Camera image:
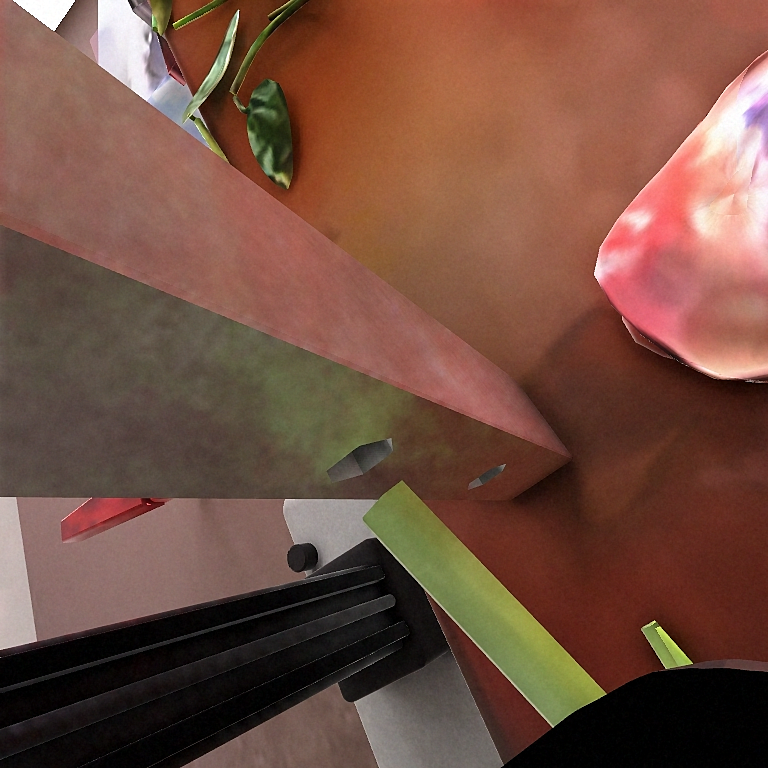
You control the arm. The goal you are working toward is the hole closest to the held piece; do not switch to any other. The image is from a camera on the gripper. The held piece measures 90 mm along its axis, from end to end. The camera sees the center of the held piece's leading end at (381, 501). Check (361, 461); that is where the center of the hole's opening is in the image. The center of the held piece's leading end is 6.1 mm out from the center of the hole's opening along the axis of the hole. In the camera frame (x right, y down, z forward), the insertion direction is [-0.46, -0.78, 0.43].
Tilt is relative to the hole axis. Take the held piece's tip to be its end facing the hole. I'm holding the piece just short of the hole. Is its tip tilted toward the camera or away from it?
Toward the camera.

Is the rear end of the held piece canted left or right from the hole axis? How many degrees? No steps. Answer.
right, 14°

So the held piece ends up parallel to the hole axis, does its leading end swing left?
no
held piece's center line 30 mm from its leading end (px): (558, 697)
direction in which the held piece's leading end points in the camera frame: [-0.67, -0.68, 0.29]
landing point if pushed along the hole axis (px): (361, 461)
